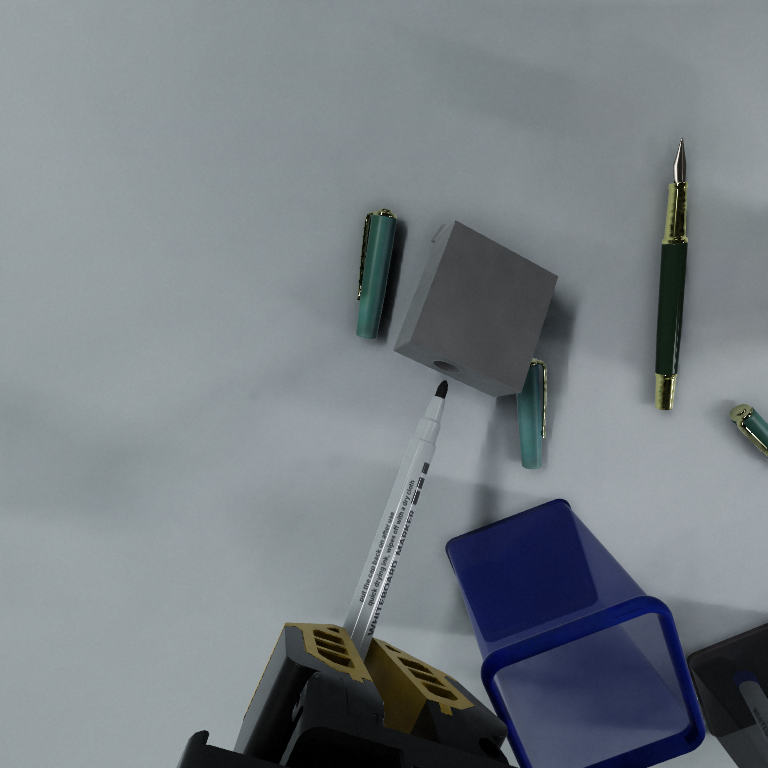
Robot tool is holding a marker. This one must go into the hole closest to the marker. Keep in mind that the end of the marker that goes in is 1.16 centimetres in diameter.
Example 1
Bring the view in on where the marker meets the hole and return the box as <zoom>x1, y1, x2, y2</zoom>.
<zoom>380, 340, 530, 490</zoom>
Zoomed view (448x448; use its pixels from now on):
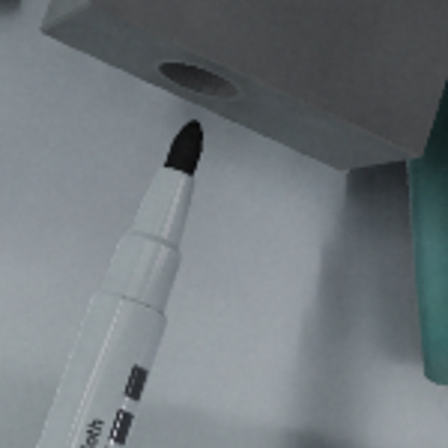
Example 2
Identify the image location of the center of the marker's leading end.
[196, 121]
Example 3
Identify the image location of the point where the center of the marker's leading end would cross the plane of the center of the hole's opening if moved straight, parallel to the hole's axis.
[209, 84]
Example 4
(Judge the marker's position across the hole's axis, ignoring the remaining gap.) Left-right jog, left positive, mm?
1.7 mm
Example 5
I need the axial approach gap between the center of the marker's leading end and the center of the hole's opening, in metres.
0.0061 m
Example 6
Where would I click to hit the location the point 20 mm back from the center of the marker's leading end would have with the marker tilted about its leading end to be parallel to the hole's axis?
[151, 247]
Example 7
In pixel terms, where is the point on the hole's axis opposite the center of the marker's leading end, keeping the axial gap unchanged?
[184, 117]
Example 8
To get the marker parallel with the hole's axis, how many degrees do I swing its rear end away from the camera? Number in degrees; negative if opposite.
+1
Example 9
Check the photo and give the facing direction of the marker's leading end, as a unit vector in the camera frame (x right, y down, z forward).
[0.35, -0.91, 0.23]
